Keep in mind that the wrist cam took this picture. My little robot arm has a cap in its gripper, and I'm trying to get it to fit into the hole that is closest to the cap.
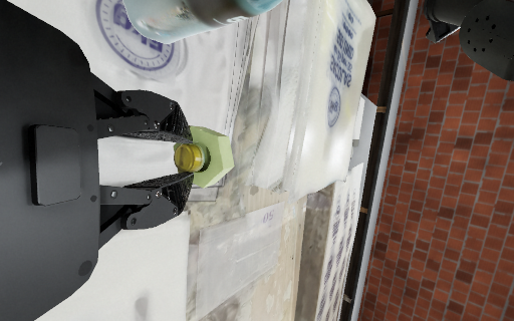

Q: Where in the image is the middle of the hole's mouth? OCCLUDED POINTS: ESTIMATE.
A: (196, 157)

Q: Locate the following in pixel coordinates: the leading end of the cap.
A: (193, 157)

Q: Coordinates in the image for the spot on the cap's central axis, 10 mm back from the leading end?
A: (186, 158)

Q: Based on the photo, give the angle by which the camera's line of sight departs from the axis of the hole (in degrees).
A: 37

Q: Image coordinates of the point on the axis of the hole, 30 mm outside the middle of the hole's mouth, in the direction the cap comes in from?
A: (175, 160)

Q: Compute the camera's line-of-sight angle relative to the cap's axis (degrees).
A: 43

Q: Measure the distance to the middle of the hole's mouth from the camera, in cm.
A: 21.2 cm

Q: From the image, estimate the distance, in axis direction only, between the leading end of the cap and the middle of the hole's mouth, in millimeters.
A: 2.9

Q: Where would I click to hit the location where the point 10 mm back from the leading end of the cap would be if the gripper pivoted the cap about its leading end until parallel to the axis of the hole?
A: (187, 158)

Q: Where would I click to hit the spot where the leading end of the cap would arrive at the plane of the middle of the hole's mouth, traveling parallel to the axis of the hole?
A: (195, 157)

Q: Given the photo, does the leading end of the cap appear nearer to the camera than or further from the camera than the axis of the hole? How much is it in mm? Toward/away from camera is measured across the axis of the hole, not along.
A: 1.7 mm further
